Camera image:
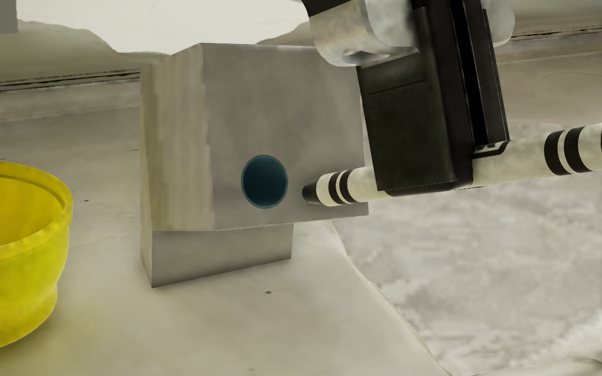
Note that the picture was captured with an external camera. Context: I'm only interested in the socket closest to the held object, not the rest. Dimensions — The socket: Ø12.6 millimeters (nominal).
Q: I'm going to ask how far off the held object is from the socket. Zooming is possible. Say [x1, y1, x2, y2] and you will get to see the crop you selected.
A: [180, 100, 380, 300]
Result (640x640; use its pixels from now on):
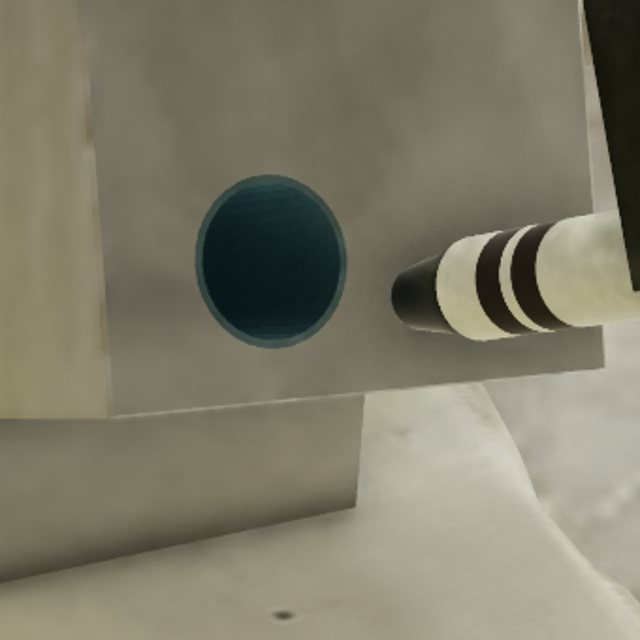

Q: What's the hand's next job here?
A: Tilt the held object's back end 3° toward the bottom of the picture and 4° toward the viewer, pivoting on its leading end. Shift the held object 3.8 mm toward the top of the picture and 5.9 mm toward the viewer. Then slide it straight in.

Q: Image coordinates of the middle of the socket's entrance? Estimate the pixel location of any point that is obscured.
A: [272, 261]

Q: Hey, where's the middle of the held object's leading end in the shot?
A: [410, 299]

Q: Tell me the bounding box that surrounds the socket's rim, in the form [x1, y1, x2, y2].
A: [202, 182, 340, 340]

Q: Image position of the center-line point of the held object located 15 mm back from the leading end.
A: [530, 280]

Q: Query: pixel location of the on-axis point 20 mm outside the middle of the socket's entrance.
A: [406, 248]

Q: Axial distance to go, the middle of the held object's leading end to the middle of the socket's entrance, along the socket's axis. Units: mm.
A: 10.6 mm

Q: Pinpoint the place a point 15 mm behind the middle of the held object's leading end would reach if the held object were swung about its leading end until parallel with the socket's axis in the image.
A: [520, 292]
